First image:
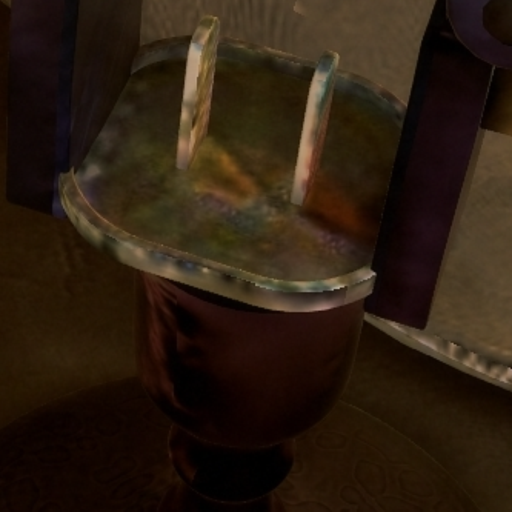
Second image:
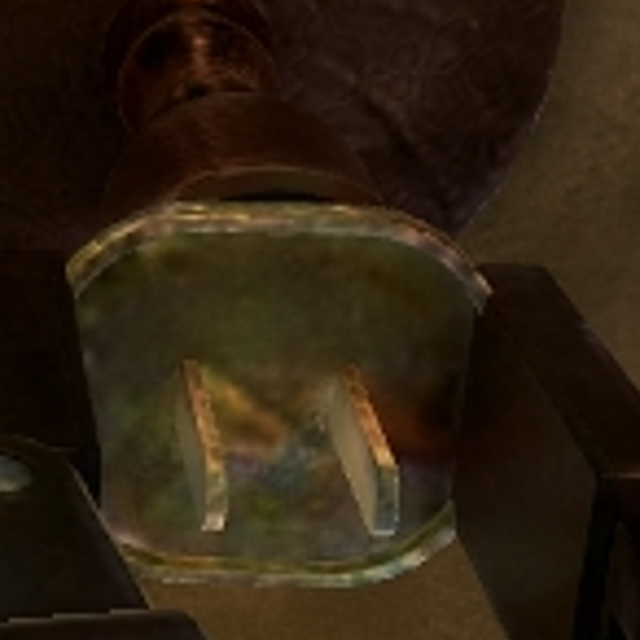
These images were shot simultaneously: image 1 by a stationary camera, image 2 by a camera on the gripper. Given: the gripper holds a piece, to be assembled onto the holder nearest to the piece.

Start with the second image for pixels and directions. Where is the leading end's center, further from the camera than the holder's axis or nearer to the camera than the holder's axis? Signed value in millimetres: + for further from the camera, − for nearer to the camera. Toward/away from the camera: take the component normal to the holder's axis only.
2
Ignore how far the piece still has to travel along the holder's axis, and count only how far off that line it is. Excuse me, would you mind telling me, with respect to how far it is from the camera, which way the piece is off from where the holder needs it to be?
Too far from the camera
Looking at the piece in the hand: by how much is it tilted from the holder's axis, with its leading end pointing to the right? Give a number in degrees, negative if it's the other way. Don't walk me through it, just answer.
-1
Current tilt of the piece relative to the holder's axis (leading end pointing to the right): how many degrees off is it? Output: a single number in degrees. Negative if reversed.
-1
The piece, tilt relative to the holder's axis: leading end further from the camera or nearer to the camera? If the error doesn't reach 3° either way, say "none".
none
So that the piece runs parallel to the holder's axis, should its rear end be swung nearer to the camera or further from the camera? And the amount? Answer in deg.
1° nearer
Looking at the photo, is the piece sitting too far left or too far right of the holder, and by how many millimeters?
Too far left, 2 mm
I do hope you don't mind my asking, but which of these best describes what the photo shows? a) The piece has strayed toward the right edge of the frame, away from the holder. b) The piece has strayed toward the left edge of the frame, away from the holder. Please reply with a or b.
b
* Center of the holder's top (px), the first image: [260, 209]
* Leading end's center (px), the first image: [246, 176]
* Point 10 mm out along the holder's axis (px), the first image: [268, 143]
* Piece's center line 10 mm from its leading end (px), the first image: [256, 108]
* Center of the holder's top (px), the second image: [270, 330]
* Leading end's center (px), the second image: [261, 388]
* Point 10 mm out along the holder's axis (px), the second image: [287, 385]
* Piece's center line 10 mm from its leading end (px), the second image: [281, 449]
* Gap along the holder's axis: 7 mm
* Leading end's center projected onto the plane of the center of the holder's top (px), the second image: [250, 352]
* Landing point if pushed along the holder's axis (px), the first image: [241, 219]
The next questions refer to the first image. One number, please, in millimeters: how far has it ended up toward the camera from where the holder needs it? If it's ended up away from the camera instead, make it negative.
+2 mm
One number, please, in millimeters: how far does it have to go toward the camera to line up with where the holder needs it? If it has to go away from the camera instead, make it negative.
-2 mm
